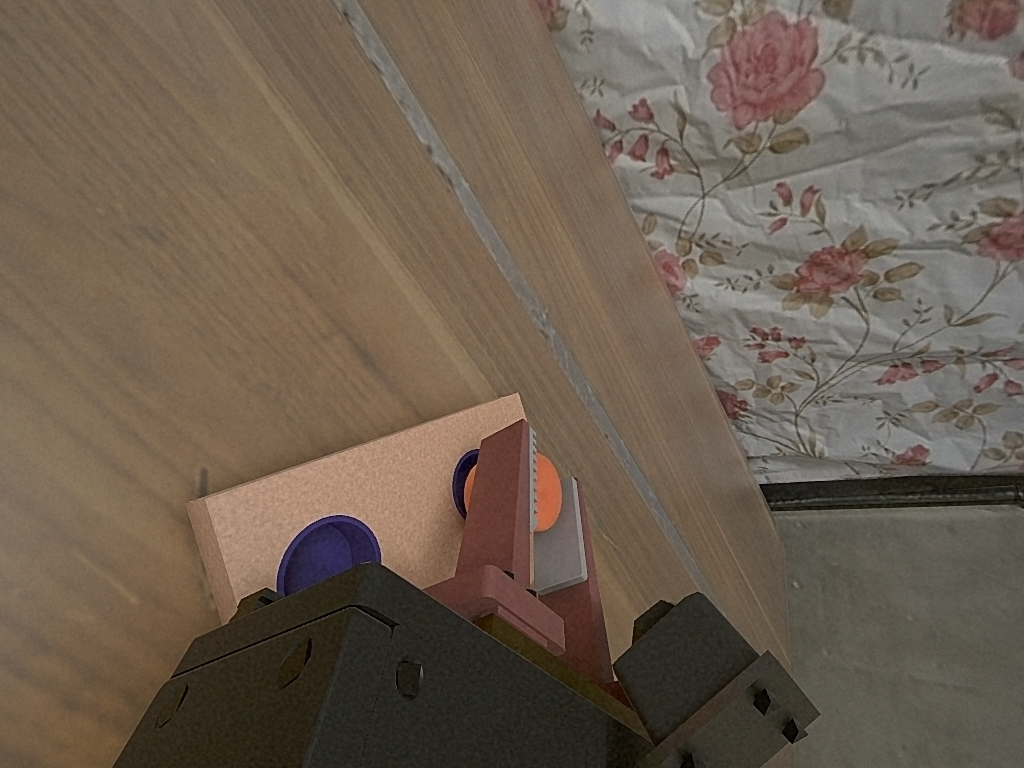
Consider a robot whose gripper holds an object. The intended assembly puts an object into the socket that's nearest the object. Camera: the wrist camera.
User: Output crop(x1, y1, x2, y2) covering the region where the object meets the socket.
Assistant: crop(420, 410, 610, 600)
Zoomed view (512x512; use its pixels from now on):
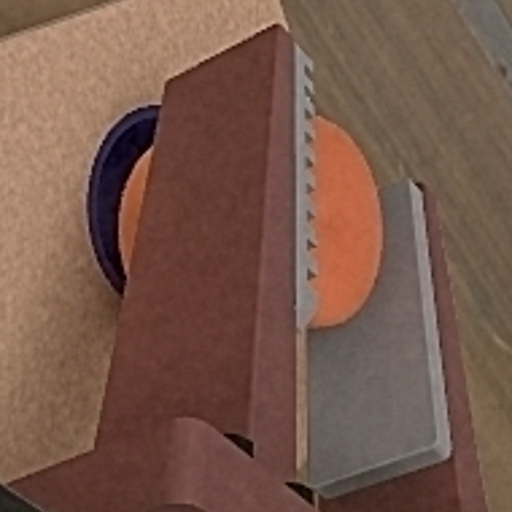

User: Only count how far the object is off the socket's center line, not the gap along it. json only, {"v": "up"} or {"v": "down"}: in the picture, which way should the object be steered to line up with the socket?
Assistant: {"v": "up"}

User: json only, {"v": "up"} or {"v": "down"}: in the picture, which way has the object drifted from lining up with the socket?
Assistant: {"v": "down"}
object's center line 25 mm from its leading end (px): (329, 216)

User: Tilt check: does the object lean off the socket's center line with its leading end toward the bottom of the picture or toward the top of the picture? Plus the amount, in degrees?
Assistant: down, 1 deg
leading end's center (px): (188, 233)
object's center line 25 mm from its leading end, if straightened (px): (328, 221)
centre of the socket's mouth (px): (165, 207)

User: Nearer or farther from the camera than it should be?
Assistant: nearer

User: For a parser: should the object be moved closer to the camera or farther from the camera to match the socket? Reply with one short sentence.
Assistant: It should be moved farther from the camera.
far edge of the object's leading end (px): (249, 226)
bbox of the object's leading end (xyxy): [117, 137, 250, 335]
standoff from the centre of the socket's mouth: 11.0 mm
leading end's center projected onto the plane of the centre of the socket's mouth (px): (134, 238)
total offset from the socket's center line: 7.8 mm
